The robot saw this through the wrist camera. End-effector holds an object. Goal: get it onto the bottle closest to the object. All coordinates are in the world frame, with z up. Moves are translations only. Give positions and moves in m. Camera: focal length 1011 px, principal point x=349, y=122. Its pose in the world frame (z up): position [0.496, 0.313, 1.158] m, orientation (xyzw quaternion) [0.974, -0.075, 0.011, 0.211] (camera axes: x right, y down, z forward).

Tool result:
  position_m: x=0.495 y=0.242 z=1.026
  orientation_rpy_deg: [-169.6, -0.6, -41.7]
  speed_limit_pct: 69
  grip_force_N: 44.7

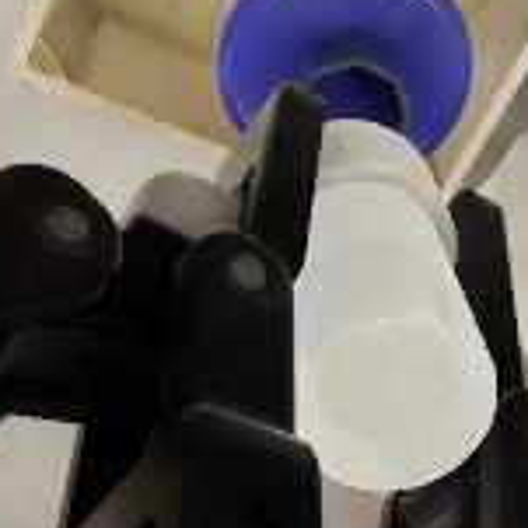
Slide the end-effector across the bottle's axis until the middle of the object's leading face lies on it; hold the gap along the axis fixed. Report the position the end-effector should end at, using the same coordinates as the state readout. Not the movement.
x=0.498 y=0.241 z=1.026
